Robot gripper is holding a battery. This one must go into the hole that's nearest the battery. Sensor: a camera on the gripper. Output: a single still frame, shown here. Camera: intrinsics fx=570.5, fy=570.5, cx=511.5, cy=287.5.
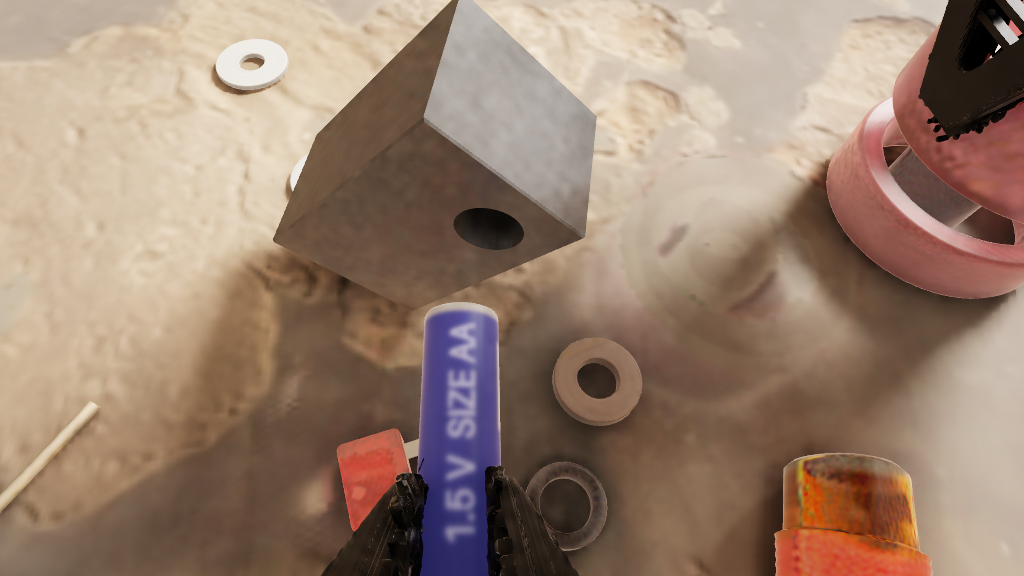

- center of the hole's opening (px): (488, 230)
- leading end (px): (461, 310)
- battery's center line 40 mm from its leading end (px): (458, 518)
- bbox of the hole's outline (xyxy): [453, 207, 523, 249]
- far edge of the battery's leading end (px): (459, 324)
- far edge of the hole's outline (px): (484, 248)
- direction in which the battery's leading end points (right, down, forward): [-0.03, -0.88, 0.47]
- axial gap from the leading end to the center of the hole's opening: 19 mm
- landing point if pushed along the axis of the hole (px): (477, 233)
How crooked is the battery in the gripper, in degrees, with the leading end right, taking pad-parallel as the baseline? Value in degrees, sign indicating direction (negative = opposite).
+0.3
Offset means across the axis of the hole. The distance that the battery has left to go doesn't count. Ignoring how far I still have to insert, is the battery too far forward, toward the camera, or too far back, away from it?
It's too far back.
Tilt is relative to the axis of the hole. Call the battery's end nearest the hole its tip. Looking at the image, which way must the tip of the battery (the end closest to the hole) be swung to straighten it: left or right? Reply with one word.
right
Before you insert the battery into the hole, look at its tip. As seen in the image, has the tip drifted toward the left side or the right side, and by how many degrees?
The left side, 9.9 degrees
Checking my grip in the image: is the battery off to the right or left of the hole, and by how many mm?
Left, 2 mm
